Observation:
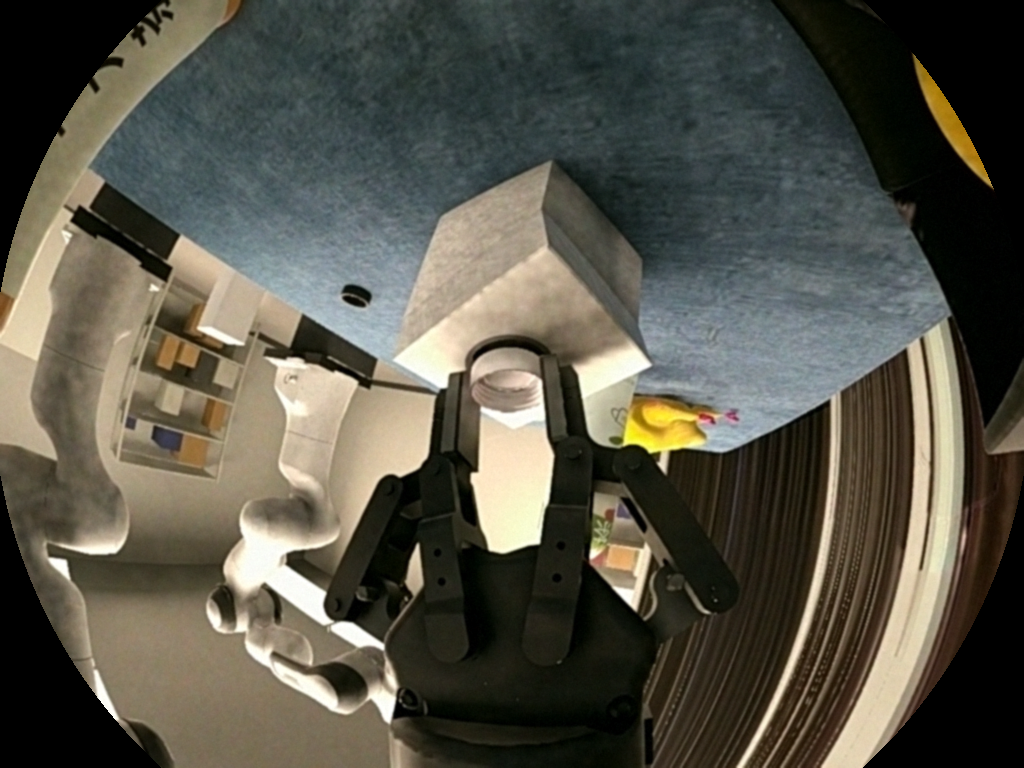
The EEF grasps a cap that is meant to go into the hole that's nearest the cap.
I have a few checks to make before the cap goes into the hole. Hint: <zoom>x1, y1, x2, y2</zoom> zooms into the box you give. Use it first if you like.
<zoom>430, 290, 570, 430</zoom>
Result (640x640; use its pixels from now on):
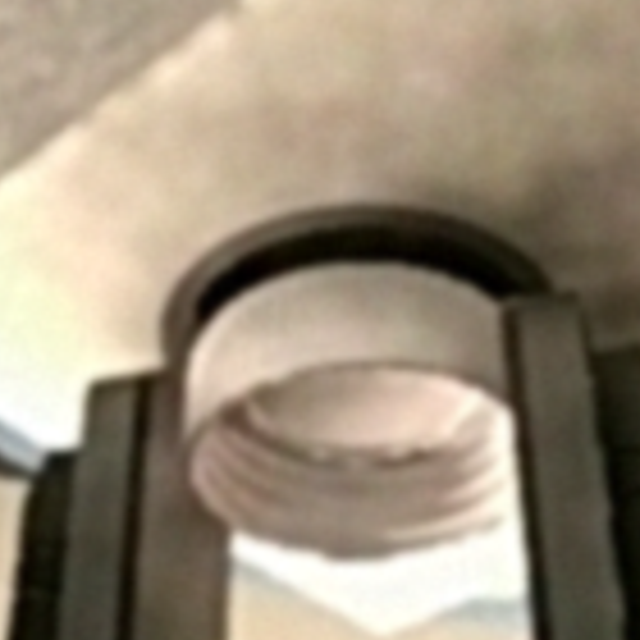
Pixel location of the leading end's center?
(360, 369)
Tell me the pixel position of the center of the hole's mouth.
(362, 346)
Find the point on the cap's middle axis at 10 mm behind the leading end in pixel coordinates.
(362, 458)
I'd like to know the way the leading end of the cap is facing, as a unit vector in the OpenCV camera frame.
[-0.02, -0.82, 0.58]
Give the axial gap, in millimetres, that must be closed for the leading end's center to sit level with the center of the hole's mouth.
1.5 mm
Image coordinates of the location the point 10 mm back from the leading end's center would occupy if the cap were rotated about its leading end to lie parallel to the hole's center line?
(362, 456)
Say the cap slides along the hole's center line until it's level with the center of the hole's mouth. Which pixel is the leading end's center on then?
(360, 357)
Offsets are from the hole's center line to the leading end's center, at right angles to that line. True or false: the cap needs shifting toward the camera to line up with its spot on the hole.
True
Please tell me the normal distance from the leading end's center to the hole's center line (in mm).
1.5
